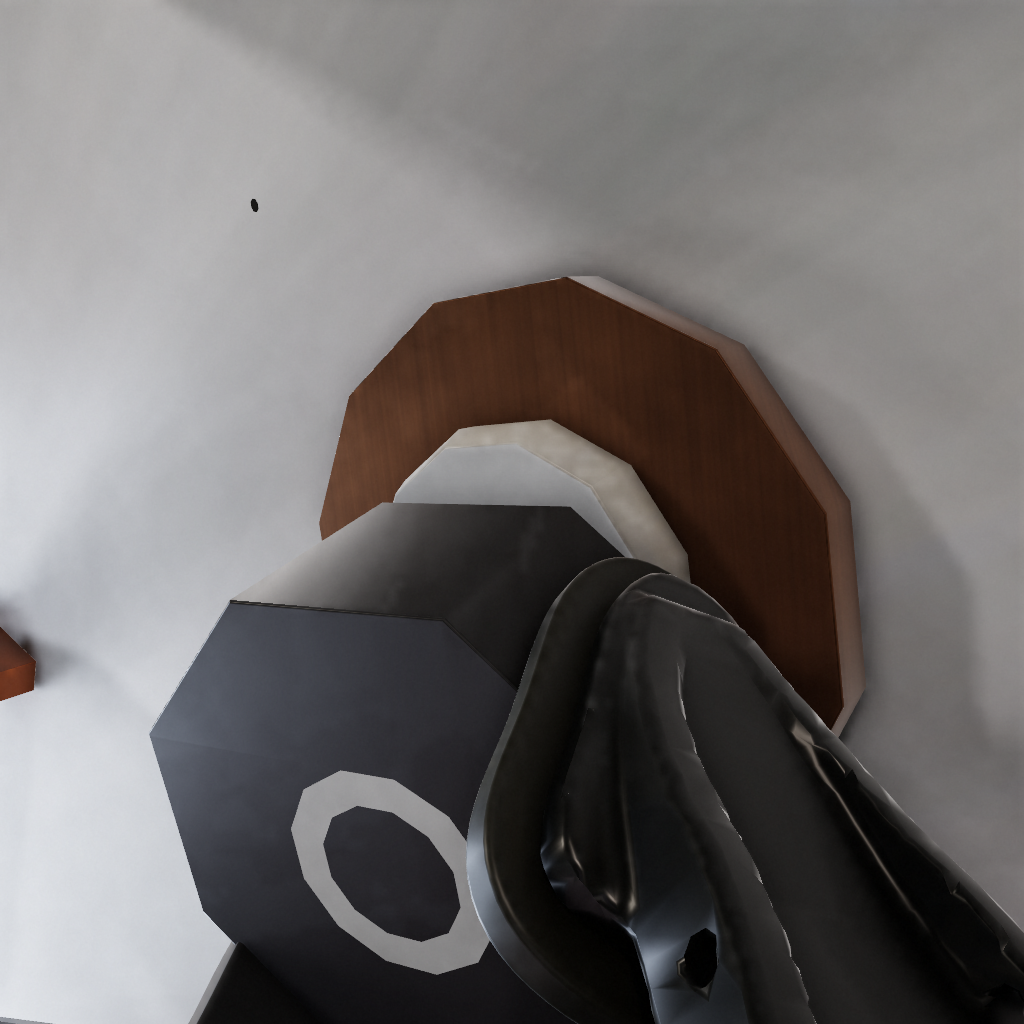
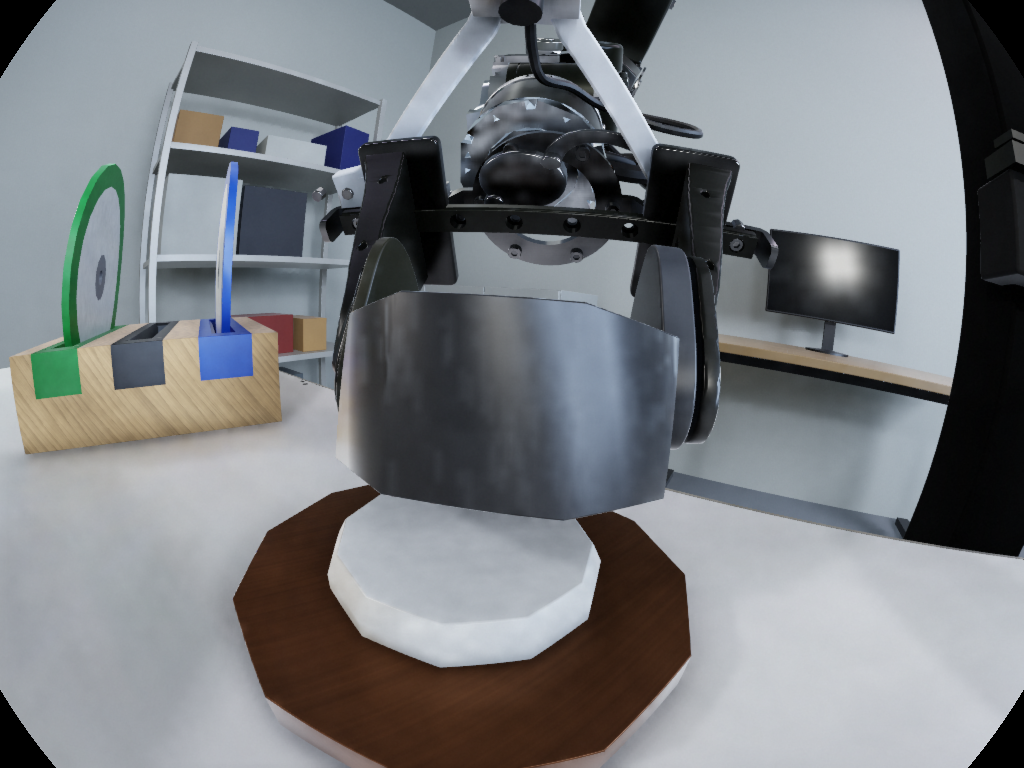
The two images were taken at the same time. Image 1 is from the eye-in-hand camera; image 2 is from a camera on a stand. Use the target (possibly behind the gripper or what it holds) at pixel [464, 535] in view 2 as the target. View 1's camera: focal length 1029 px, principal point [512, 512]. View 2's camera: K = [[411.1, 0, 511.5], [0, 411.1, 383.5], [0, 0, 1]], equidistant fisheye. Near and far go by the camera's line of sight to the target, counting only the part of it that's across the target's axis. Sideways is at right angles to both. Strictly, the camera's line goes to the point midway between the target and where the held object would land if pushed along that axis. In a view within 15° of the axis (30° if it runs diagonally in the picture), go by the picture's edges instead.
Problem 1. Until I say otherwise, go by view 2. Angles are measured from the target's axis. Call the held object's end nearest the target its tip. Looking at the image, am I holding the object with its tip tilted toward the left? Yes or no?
Yes
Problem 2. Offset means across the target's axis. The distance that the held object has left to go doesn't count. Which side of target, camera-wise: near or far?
Far.
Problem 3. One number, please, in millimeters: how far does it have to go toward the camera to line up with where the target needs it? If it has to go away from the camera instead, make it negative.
+12.3 mm
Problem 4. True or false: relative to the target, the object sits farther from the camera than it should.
True
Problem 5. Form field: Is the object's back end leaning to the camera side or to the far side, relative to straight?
The back end leans 13° to the far side.
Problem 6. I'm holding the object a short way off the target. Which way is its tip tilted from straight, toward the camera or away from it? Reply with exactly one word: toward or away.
toward
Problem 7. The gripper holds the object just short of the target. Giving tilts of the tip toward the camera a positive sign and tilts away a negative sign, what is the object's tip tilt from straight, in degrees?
+13°
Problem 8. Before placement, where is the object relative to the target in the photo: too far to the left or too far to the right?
It's too far to the right.
